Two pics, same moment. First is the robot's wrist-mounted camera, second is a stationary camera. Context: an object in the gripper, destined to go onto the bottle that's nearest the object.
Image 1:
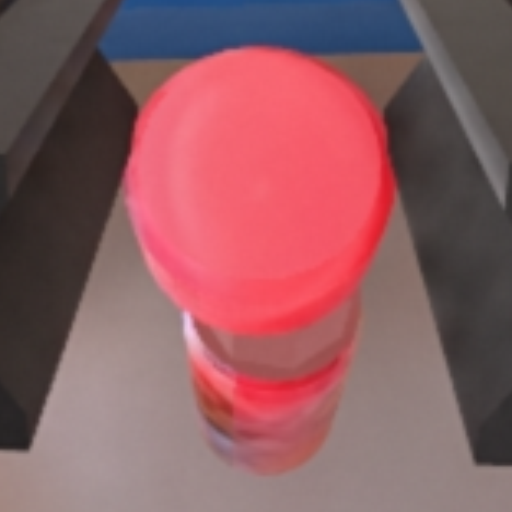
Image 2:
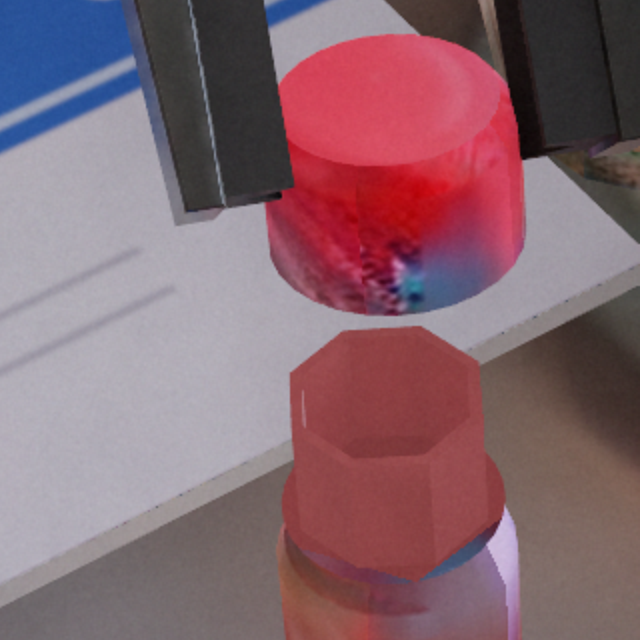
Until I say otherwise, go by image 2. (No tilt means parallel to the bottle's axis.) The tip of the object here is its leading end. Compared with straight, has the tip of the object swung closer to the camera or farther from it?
closer
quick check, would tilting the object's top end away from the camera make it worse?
yes
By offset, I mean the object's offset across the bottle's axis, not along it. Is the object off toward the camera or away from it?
away
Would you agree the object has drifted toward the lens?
No
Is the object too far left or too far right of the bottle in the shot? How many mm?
Right, 3 mm
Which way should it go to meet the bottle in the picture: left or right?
Left
